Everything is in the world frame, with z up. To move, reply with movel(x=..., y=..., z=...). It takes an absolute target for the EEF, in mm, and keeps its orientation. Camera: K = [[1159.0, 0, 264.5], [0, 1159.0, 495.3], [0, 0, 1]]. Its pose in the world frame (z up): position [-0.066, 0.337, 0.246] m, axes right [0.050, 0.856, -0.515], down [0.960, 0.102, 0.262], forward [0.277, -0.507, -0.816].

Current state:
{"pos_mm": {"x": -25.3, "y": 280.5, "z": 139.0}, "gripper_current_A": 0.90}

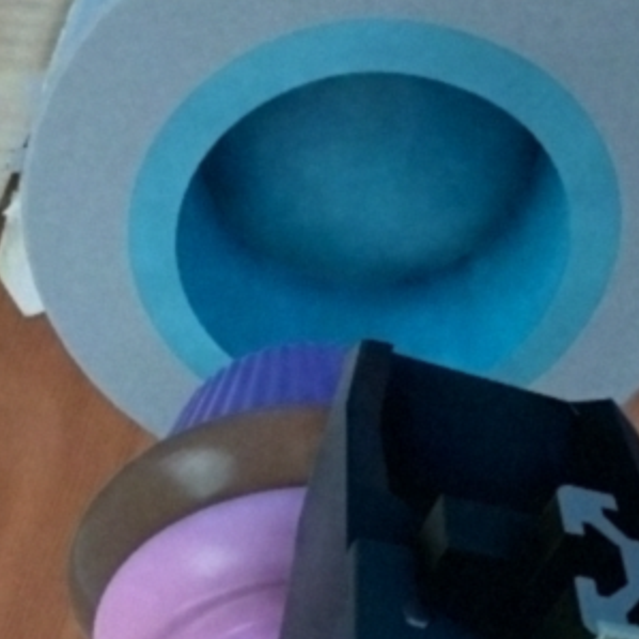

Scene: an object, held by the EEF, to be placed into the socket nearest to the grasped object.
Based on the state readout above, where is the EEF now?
{"x": -25.3, "y": 280.5, "z": 139.0}
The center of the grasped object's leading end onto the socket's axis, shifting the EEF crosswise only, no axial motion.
movel(x=-27.8, y=288.6, z=136.6)
